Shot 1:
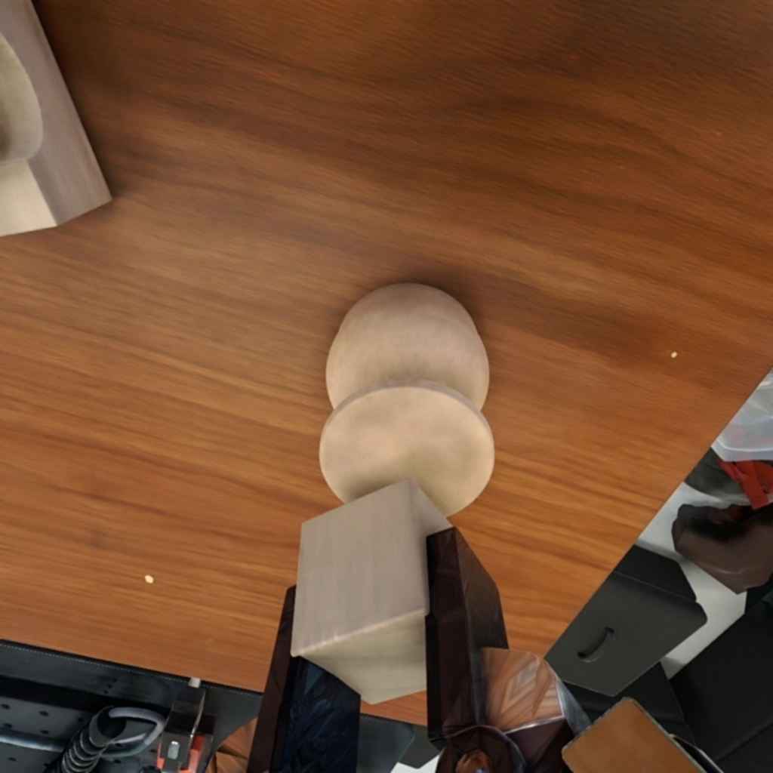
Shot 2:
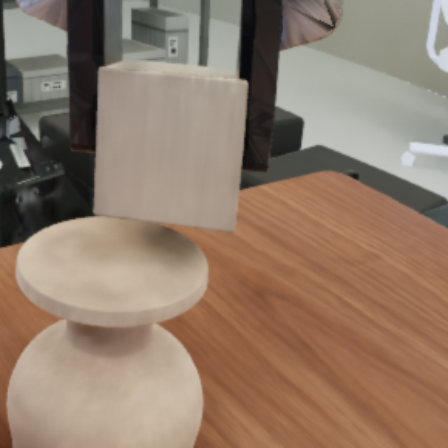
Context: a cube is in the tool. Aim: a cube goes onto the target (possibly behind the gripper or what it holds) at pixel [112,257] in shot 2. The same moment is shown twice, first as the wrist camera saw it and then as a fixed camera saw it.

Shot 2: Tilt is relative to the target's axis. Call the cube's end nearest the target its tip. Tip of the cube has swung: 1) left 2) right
1

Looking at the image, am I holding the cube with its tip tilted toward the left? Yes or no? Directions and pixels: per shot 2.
Yes

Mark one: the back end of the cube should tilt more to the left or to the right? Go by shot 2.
left

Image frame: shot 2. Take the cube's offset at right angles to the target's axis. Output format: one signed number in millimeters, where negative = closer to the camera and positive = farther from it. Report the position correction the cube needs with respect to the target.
-8.3

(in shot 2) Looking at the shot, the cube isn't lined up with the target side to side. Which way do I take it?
Left

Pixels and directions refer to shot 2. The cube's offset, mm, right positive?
11.6 mm

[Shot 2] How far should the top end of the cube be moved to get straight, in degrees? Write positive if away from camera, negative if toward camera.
-9°

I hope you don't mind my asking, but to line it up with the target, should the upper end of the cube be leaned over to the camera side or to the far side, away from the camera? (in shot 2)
Camera side

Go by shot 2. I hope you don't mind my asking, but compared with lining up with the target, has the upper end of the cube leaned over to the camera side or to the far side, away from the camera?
Far side
